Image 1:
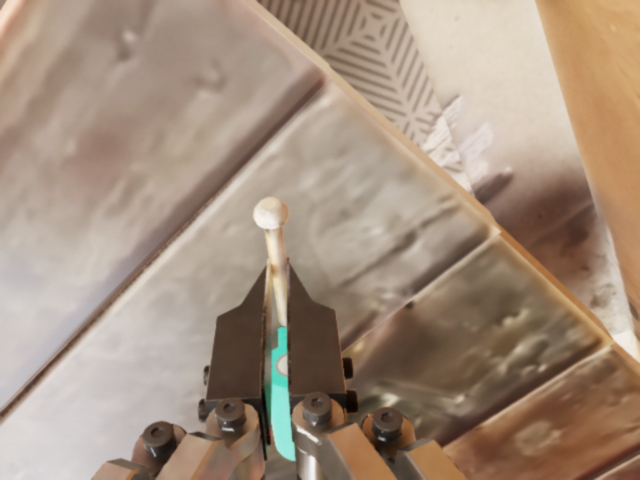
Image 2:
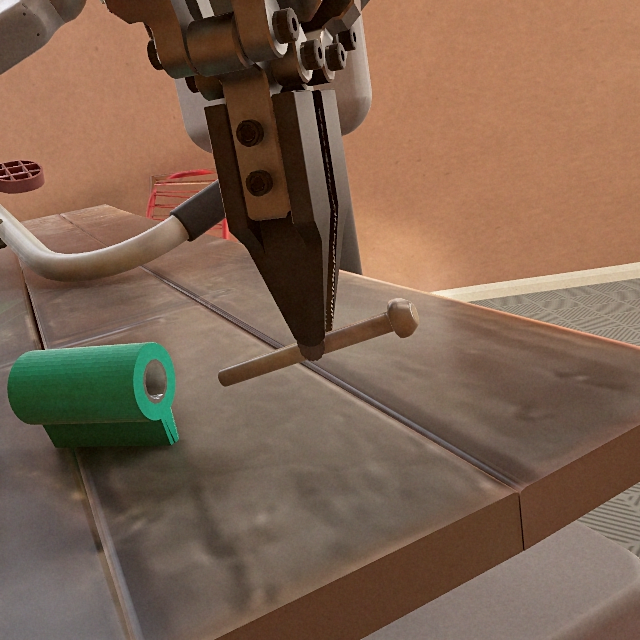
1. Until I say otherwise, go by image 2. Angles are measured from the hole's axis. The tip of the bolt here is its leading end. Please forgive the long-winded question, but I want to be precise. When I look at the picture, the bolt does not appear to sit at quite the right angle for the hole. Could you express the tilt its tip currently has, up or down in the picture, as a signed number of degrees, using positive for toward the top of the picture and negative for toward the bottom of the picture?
-13°
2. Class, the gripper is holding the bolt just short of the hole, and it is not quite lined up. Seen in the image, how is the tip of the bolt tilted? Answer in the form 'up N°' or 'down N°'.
down 13°
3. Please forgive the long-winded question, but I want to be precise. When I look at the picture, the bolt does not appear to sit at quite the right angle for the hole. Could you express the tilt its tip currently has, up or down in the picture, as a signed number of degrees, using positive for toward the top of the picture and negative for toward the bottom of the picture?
-13°
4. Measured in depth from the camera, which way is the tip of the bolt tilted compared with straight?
Away from the camera
